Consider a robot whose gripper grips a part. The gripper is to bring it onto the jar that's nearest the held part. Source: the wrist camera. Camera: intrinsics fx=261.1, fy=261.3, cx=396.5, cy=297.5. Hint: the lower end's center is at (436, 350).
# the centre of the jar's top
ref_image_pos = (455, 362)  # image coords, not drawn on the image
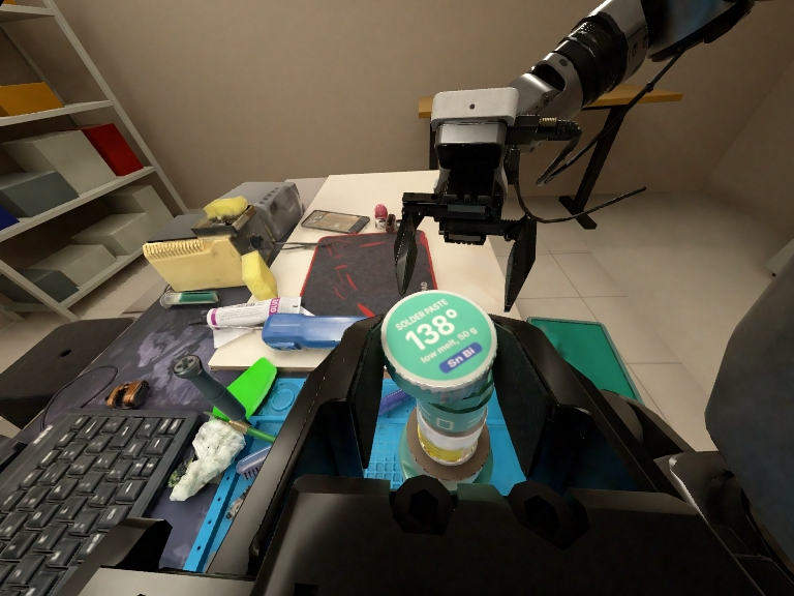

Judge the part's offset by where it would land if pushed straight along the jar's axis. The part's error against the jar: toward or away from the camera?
Toward
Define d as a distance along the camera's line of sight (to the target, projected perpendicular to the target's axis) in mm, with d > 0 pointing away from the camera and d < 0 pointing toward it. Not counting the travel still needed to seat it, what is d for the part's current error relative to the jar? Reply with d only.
-7.0
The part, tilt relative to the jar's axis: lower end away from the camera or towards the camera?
away
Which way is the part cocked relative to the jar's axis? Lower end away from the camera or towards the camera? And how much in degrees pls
away, 5°
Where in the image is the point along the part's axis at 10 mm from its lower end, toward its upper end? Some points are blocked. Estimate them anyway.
(437, 334)
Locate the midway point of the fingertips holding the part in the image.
(434, 319)
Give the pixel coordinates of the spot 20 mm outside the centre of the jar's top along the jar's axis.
(459, 331)
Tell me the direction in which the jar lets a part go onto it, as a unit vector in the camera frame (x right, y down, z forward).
[0.07, 0.72, 0.69]
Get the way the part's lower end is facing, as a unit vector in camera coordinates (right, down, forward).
[0.07, 0.66, 0.74]
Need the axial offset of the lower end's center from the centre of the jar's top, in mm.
16.2 mm
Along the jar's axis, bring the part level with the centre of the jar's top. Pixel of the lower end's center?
(434, 374)
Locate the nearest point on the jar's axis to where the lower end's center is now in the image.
(458, 337)
